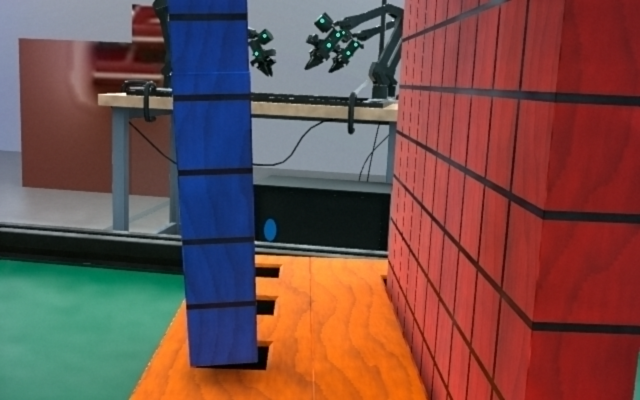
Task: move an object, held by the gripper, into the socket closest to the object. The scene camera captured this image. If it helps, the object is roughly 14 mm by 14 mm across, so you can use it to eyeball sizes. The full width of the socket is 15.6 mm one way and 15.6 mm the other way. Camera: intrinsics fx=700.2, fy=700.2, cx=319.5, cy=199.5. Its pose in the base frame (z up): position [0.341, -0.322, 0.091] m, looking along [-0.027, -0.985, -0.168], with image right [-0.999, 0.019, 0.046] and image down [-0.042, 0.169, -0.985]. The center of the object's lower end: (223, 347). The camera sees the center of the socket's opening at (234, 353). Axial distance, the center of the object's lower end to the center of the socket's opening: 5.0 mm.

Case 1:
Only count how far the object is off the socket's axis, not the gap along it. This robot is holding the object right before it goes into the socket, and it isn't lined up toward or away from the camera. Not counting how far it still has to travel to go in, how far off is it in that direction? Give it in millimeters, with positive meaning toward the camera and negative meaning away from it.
+9 mm
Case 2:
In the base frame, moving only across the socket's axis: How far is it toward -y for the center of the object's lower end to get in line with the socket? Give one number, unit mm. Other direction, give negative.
9
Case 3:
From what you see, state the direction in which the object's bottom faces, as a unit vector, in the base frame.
[-0.04, -0.18, -0.98]
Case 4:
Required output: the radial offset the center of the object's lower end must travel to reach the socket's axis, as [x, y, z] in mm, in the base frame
[-1.4, -8.8, 0.0]
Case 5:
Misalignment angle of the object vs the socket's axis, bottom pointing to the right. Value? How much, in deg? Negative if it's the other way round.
3
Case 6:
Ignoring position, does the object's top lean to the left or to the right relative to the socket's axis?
Left
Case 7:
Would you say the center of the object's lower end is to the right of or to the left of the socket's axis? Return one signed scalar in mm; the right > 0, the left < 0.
-2
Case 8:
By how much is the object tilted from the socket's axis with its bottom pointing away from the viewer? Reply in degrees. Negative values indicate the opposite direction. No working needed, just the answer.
10
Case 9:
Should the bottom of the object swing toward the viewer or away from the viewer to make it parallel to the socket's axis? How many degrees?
10 deg toward
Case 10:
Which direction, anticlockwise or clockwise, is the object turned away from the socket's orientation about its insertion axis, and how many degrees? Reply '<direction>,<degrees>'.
anticlockwise,7
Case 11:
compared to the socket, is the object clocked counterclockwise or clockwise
counterclockwise
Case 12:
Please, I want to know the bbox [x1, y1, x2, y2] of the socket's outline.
[192, 339, 271, 369]
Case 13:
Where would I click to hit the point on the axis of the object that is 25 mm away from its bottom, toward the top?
(219, 240)
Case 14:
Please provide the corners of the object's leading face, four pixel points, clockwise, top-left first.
(192, 332), (254, 328), (258, 362), (189, 367)
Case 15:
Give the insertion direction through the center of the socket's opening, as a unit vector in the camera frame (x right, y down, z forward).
[-0.05, 0.98, 0.17]
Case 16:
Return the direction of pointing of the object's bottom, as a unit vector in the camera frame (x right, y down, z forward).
[-0.01, 0.94, 0.34]
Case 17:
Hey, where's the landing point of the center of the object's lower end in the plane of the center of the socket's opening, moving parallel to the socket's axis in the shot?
(223, 369)
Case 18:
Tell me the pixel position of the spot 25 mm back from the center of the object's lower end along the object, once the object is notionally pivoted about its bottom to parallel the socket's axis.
(226, 234)
